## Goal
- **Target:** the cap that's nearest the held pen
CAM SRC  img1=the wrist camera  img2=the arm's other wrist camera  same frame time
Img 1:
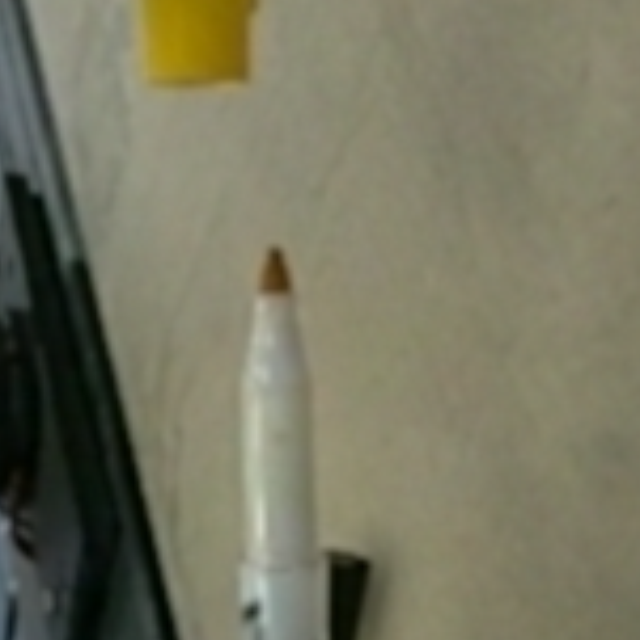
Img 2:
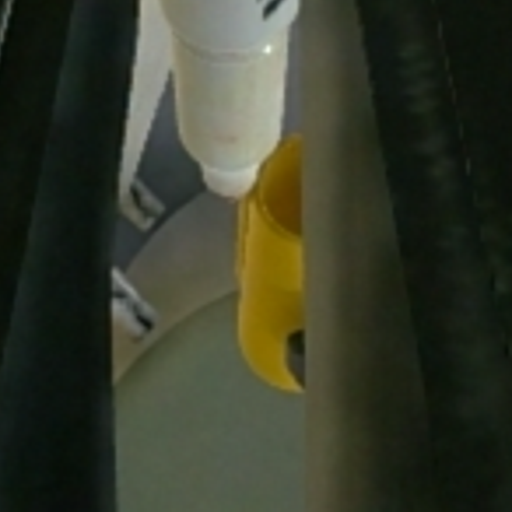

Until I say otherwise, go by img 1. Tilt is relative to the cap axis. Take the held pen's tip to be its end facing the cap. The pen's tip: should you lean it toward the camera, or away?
away
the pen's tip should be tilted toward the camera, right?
no
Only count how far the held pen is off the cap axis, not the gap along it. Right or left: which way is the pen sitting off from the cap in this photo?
right
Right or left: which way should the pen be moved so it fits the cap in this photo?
left
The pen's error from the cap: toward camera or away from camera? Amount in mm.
Toward camera, 7 mm.
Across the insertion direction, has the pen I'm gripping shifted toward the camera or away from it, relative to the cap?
It has shifted toward the camera.
